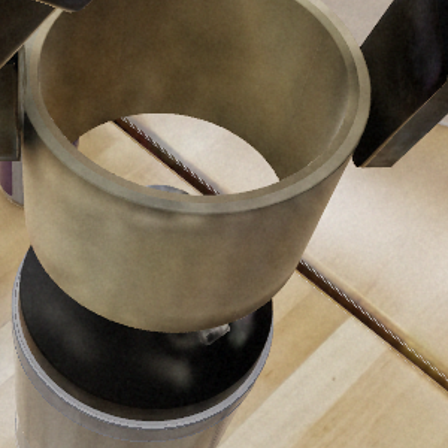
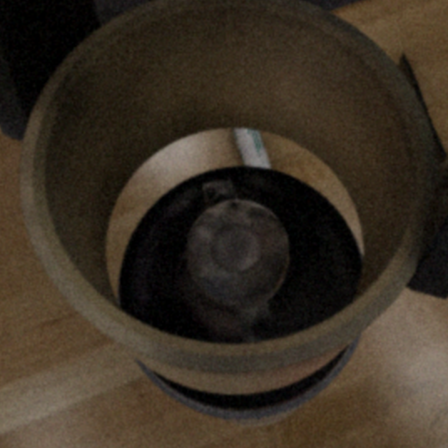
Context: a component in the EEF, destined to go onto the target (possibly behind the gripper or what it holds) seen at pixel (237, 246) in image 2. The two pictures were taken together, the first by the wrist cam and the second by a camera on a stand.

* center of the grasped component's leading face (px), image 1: (164, 207)
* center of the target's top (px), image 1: (162, 221)
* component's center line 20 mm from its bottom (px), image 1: (174, 154)
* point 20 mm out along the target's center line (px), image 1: (175, 169)
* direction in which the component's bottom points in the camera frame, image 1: [0.02, 0.51, 0.86]
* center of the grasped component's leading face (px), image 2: (235, 242)
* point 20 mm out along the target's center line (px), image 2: (232, 217)
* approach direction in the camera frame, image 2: [0.00, 0.35, 0.94]
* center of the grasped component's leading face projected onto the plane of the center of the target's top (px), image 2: (236, 248)
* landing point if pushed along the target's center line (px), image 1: (161, 219)
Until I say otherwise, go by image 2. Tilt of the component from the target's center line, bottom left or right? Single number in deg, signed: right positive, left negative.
-2
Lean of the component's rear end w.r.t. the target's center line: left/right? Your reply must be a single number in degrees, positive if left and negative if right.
-2
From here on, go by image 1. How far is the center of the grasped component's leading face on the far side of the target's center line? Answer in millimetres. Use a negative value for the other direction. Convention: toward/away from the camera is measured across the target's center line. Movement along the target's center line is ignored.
1
